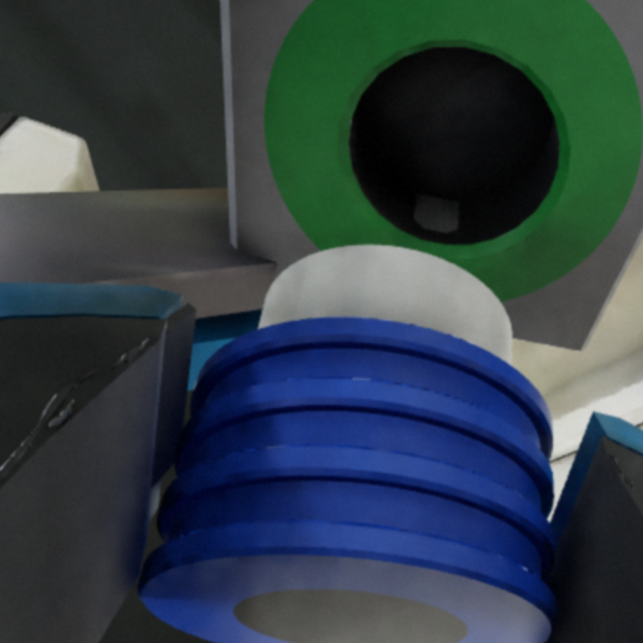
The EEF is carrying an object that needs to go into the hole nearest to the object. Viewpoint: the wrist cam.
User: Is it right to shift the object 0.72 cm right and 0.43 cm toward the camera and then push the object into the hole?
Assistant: Not yet. Swing the object's tail end 7.9° toward the camera, pivoting on its leading end. Then make that move, and slide it straight in.
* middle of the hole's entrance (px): x=452, y=162
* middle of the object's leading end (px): x=390, y=330
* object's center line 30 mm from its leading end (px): x=363, y=544
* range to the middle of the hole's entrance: 11.8 cm
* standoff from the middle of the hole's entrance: 3.41 cm
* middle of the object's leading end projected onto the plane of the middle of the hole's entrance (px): x=405, y=182
